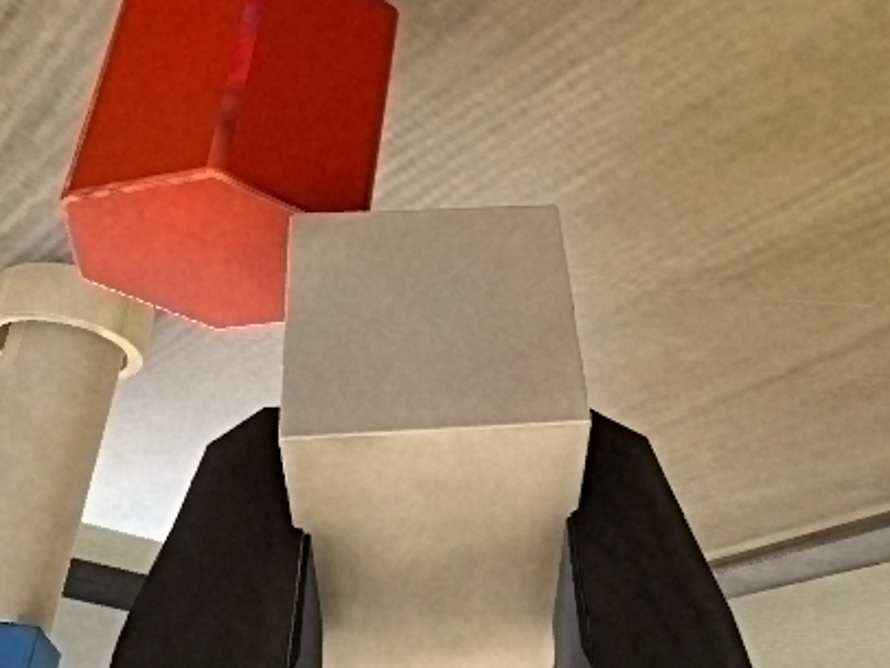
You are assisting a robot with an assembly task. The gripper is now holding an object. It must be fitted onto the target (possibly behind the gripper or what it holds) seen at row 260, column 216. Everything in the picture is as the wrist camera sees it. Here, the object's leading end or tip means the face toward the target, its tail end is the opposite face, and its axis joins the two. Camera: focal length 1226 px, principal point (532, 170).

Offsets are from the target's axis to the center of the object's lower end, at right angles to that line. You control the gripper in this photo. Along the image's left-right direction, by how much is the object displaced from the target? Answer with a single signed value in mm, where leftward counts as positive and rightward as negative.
-29.6 mm

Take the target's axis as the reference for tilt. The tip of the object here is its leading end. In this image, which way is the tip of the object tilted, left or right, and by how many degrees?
Left, 6 degrees

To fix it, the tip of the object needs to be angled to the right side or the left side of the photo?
It needs to be angled to the right side.

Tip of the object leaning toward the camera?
No
